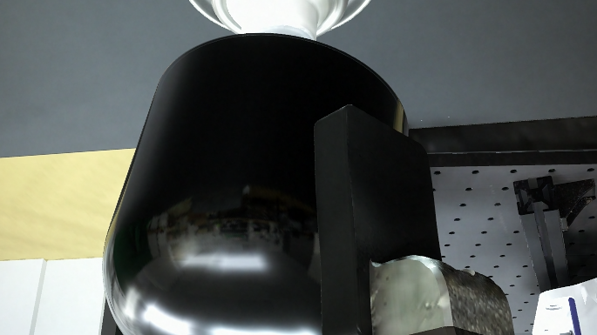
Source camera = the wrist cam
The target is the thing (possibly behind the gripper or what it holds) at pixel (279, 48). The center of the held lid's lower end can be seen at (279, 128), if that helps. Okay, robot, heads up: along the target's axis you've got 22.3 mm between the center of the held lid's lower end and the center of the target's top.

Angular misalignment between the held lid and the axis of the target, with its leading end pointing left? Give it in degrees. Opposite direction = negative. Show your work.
Leading end at (279, 128)
30 mm back along its center line: (255, 252)
If it were straight, that would be at (279, 264)
The difference has a component of 24.2 px left
At about 5.45 px/mm, that's 24.2 / 5.45 = 4.4 mm
Its rear end leans asin(4.4 / 30) = 8° that way, so its leading end points right
=> -8
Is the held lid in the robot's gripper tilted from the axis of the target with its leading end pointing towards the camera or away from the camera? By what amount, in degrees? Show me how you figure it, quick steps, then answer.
If it were straight, the held lid would be seen about 58° from end-on
It's seen about 50° from end-on
Its rear end leans 58 - 50 = 8° towards the camera, so its leading end points away from the camera
=> Away, 8 deg
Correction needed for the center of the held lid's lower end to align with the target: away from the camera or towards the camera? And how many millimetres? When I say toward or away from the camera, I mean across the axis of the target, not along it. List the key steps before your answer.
Leading end at (279, 128), target at (279, 48)
Gap along the axis ≈ 22.3 mm
Pushed straight on, it lands at (279, 44)
Its miss has a component of 4.4 px towards the camera
Scale that way ≈ 2.83 px/mm
Offset = 4.4 / 2.83 = 1.6 mm
=> Away, 1.6 mm
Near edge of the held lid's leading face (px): (283, 32)
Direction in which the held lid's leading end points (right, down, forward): [0.14, -0.77, 0.62]
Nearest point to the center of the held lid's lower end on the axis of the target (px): (279, 132)
